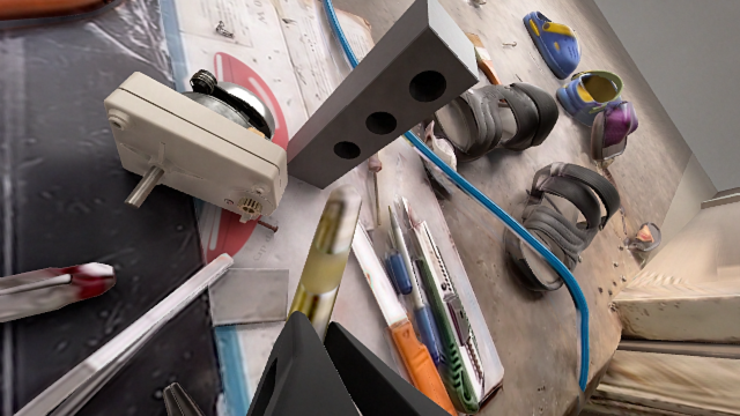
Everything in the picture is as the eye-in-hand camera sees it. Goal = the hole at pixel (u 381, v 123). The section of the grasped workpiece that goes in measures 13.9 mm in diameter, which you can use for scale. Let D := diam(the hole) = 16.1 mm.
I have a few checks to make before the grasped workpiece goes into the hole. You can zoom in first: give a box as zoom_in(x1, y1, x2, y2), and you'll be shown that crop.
zoom_in(190, 40, 530, 380)
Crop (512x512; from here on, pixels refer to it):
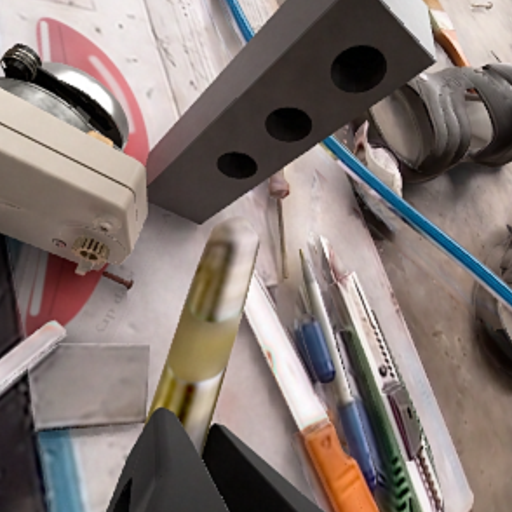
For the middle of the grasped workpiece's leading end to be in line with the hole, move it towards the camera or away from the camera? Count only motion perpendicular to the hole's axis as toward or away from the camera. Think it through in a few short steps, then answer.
Leading end at [240, 221], hole at [288, 125]
Gap along the axis ≈ 43.9 mm
Pushed straight in, it lands at [254, 107]
Its miss has a component of 14.4 px towards the camera
Scale that way ≈ 2.25 px/mm
Offset = 14.4 / 2.25 = 6.4 mm
Answer: Away
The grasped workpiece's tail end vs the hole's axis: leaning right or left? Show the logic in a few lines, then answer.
Leading end at [240, 221]
30 mm back along its center line: [209, 323]
If it were straight, that would be at [227, 325]
The difference has a component of 18.9 px left
At about 4.1 px/mm, that's 18.9 / 4.1 = 4.6 mm
Its tail end leans asin(4.6 / 30) = 9° that way, so its leading end points right
Answer: Left
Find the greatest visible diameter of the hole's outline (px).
47 px
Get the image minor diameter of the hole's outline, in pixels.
35 px
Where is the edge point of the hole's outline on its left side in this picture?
[264, 123]
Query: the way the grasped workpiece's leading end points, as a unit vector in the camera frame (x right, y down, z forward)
[0.22, -0.87, 0.44]
